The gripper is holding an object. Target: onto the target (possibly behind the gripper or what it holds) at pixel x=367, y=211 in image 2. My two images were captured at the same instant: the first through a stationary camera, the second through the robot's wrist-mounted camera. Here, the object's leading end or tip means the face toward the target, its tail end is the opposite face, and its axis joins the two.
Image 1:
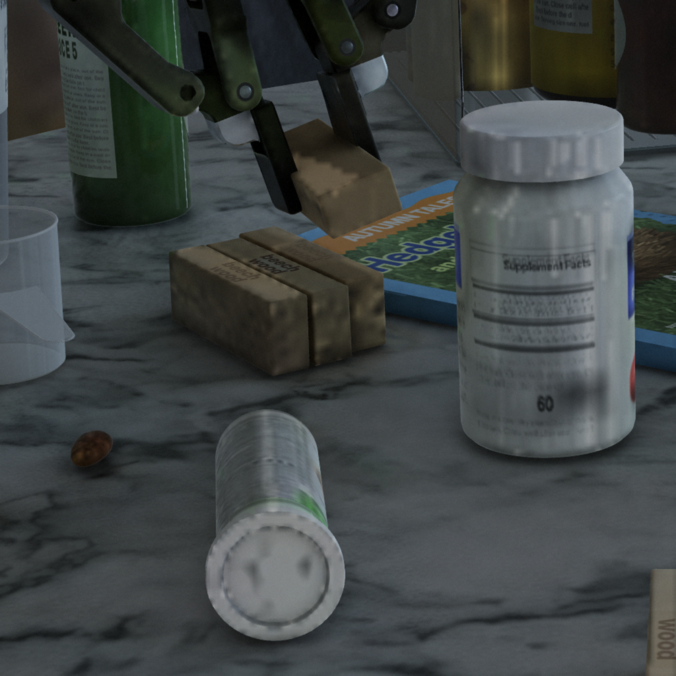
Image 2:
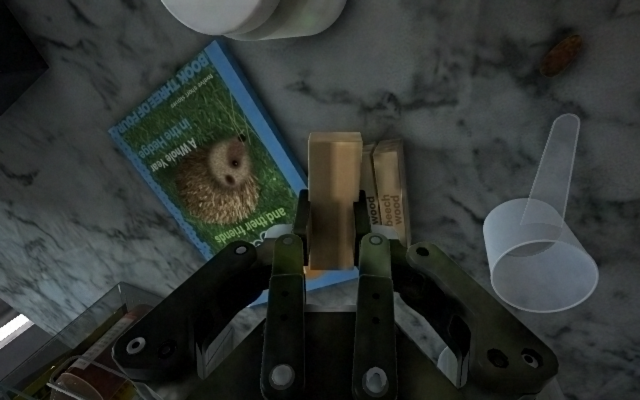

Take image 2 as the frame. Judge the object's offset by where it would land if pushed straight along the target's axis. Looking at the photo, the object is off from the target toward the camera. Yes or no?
Yes
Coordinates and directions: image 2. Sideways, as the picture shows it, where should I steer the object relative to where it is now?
Further right
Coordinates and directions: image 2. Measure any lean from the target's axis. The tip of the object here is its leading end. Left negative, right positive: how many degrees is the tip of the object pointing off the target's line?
-14°
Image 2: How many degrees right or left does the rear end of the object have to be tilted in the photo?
14° left.
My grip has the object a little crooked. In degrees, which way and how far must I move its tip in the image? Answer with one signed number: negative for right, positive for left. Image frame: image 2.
-14°
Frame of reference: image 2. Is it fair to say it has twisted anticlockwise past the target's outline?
No
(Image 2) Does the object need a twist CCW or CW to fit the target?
It needs a 13° twist CCW.
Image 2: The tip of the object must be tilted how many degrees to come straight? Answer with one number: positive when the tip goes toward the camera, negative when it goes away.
+5°
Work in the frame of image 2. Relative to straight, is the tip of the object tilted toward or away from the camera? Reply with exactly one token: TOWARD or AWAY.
AWAY
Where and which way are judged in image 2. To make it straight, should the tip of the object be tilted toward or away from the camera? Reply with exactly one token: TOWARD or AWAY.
TOWARD
